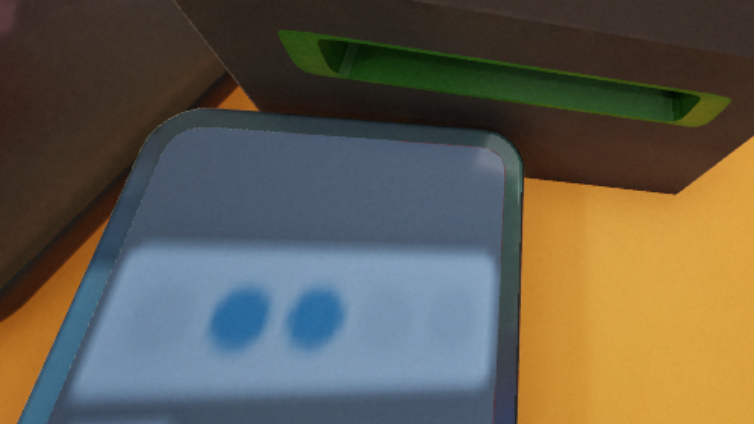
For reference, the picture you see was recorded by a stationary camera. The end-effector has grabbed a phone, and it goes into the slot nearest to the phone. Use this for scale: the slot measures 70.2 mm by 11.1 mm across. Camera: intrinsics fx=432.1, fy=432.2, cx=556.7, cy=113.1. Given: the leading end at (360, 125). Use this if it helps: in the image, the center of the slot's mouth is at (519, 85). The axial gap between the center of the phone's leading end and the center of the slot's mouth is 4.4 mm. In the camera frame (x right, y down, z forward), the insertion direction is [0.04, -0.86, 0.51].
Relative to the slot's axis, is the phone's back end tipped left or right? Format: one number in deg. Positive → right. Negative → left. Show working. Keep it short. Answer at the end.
Leading end at (360, 125)
30 mm back along its center line: (327, 280)
If it were straight, that would be at (313, 278)
The difference has a component of 12.7 px right
At about 6.27 px/mm, that's 12.7 / 6.27 = 2.0 mm
Its back end leans asin(2.0 / 30) = 4° that way, so its leading end points left
Answer: +4

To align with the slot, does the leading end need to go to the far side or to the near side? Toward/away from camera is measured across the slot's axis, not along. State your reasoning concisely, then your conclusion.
Leading end at (360, 125), slot at (519, 85)
Gap along the axis ≈ 4.4 mm
Pushed straight in, it lands at (366, 107)
Its miss has a component of 52.8 px to the far side
Scale that way ≈ 2.53 px/mm
Offset = 52.8 / 2.53 = 20.9 mm
Answer: near side

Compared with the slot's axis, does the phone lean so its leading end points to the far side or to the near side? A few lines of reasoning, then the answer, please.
Leading end at (360, 125)
30 mm back along its center line: (327, 280)
If it were straight, that would be at (313, 278)
The difference has a component of 1.7 px to the far side
At about 1.1 px/mm, that's 1.7 / 1.1 = 1.5 mm
Its back end leans asin(1.5 / 30) = 3° that way, so its leading end points to the near side
Answer: near side
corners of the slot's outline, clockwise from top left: (314, 36), (704, 95), (679, 122), (330, 74)
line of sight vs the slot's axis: 56°
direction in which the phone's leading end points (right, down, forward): [-0.01, -0.90, 0.44]
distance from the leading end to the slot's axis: 34.9 mm
